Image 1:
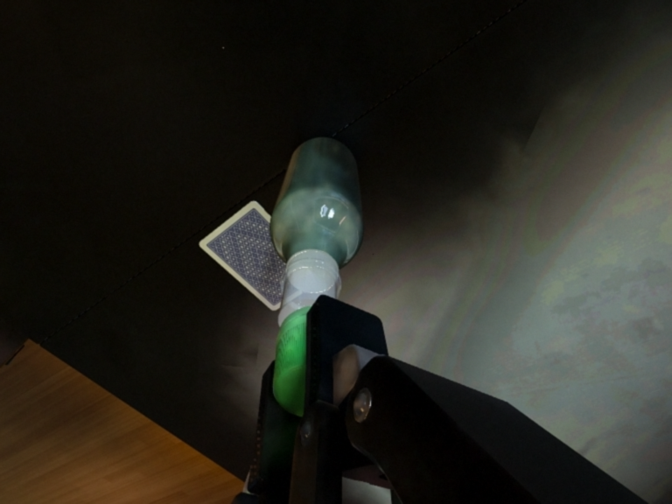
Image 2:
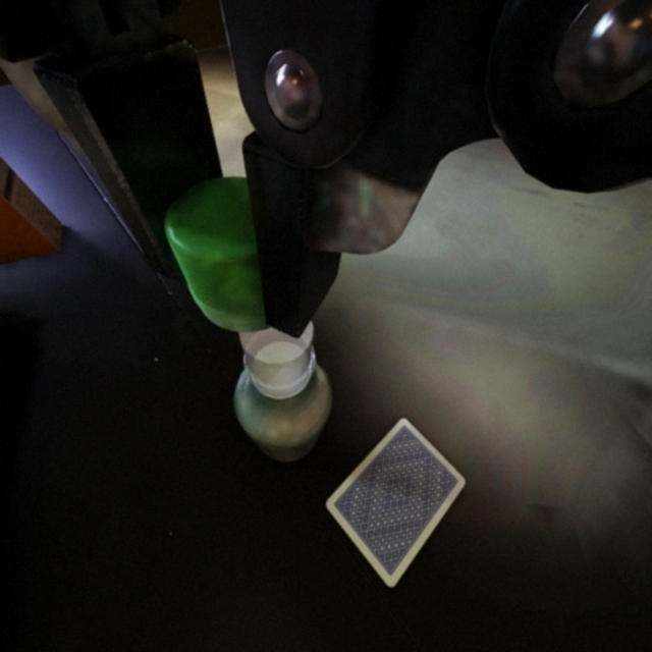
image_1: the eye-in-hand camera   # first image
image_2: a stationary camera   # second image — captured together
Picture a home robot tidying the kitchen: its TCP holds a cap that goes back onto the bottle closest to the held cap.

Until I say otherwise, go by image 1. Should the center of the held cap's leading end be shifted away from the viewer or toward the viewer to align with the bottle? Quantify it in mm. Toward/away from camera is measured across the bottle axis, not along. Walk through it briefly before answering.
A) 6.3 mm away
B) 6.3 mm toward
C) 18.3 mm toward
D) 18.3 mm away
Image 1: leading end at (317, 334), bottle at (306, 322)
Image 2: leading end at (250, 290), bottle at (276, 329)
Let g be the gap along the axis, d the offset away from image 1's camera, and s the offset to the right in image 1
s ≈ 4.1 mm
In image 1 it looks 3.7 mm out along the axis: 0.67 g + 0.74 d - 0.02 s = 3.7
In image 2 it looks -5.4 mm across the axis (right is positive): 0.98 d + 0.19 s = -5.4
Solving: g = 12.6 mm, d = -6.3 mm
So: A

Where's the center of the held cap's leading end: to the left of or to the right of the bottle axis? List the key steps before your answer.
Leading end at (317, 334), bottle at (306, 322)
Gap along the axis ≈ 12.6 mm
Pushed straight on, it lands at (319, 309)
Its miss has a component of 11.4 px to the right
Scale that way ≈ 2.82 px/mm
Offset = 11.4 / 2.82 = 4.0 mm
So: right

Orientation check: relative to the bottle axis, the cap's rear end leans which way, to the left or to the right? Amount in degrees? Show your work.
Leading end at (317, 334)
10 mm back along its center line: (318, 358)
If it were straight, that would be at (316, 358)
The difference has a component of 1.9 px to the right
At about 3.32 px/mm, that's 1.9 / 3.32 = 0.6 mm
Its rear end leans asin(0.6 / 10) = 3° that way, so its leading end points to the left
So: 3° right
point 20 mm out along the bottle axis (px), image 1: (302, 365)
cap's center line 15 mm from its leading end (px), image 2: (241, 244)
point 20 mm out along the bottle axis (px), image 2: (272, 287)
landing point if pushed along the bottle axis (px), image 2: (256, 315)
